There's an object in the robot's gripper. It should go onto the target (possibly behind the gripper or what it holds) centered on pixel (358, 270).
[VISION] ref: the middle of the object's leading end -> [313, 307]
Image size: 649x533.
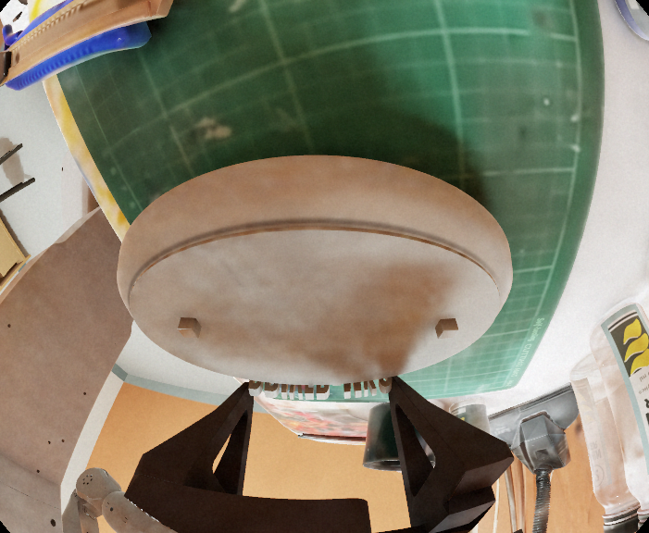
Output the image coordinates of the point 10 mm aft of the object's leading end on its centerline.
[313, 330]
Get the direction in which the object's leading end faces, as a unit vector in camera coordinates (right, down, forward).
[-0.02, -0.75, 0.67]
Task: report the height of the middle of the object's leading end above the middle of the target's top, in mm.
25
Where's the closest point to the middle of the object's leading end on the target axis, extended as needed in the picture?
[354, 316]
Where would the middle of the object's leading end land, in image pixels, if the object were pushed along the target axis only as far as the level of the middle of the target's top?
[323, 262]
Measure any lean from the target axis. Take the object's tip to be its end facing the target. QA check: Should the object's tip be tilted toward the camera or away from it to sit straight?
The tip should be tilted 6° away from the camera.
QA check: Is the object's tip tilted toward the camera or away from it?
The tip is tilted 6° toward the camera.
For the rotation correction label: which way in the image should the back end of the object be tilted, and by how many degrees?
Left, 10°
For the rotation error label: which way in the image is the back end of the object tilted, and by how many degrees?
Right, 10°
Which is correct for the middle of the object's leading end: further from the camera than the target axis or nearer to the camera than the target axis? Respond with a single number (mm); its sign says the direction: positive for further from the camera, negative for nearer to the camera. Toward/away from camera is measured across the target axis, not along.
-2
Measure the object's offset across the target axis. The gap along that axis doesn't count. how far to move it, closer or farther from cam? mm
farther, 2 mm
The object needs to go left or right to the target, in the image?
Right
